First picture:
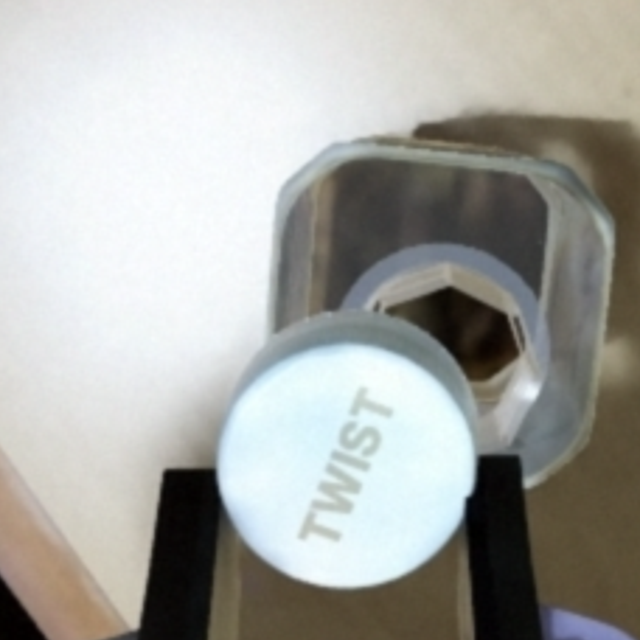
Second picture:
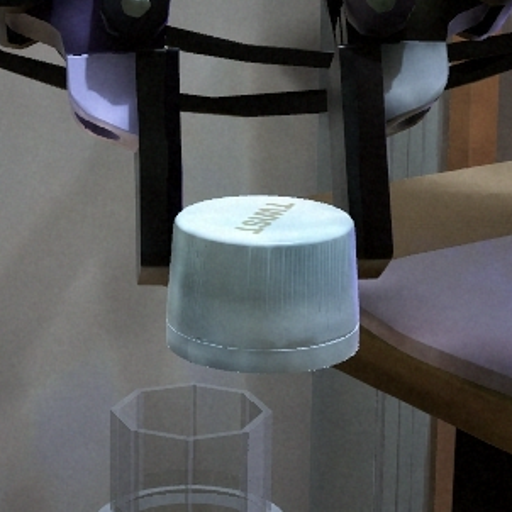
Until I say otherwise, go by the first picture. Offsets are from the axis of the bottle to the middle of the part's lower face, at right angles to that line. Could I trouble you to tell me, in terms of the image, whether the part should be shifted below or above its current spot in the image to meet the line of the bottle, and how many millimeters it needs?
Above, 6 mm
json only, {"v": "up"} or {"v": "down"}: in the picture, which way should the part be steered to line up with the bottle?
{"v": "up"}
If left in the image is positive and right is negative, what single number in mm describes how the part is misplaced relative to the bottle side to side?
+12 mm
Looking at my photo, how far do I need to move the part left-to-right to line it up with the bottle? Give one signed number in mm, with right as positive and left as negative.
+12 mm
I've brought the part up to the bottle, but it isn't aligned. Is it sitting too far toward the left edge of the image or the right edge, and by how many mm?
The left edge, 12 mm
